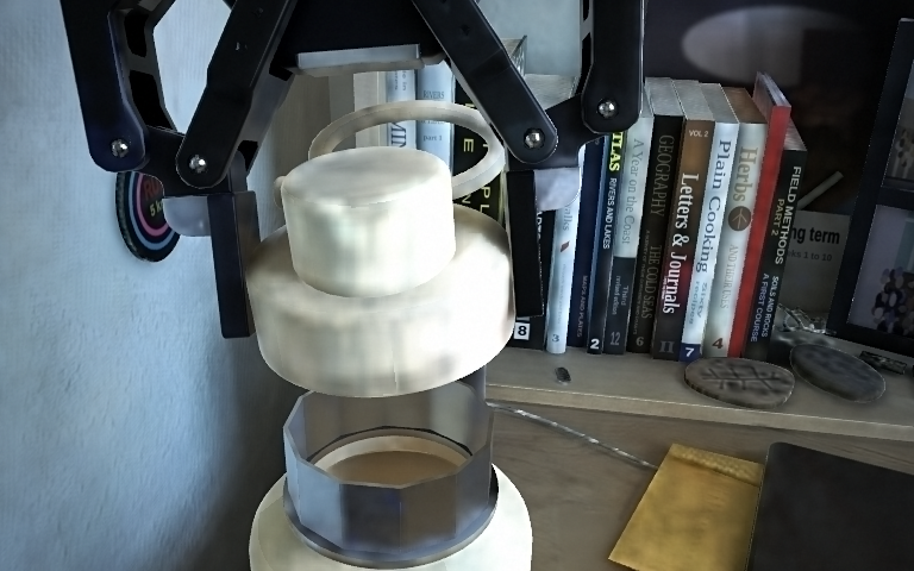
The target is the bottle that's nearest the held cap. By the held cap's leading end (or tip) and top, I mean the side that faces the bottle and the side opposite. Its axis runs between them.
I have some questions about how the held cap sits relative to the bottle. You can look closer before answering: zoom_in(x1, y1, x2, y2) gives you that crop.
zoom_in(170, 20, 710, 560)
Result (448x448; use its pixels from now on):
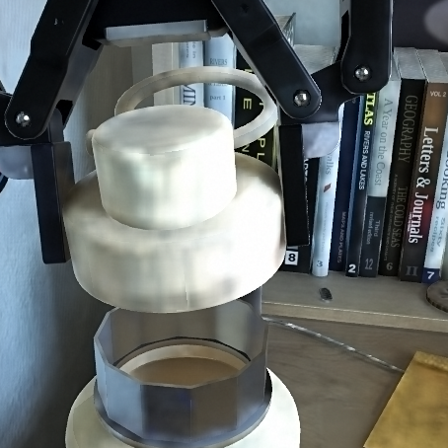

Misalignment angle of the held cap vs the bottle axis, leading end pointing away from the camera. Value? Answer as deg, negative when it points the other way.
2

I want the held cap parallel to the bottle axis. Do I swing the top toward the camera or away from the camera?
Away

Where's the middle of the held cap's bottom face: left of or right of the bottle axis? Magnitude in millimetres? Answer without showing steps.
0.3 mm left

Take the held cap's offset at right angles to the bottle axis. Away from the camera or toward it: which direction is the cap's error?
Toward the camera.

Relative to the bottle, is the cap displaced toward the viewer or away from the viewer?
Toward the viewer

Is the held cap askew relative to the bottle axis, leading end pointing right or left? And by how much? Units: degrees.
5° right

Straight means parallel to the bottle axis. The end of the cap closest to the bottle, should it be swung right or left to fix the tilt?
It should be swung left.

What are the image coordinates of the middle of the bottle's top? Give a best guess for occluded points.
(183, 332)

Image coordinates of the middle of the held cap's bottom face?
(180, 252)

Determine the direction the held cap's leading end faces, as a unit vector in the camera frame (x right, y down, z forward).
[0.06, 0.88, 0.47]

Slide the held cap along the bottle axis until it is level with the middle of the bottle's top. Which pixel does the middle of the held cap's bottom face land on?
(182, 341)

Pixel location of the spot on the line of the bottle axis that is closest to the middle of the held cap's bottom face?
(181, 244)
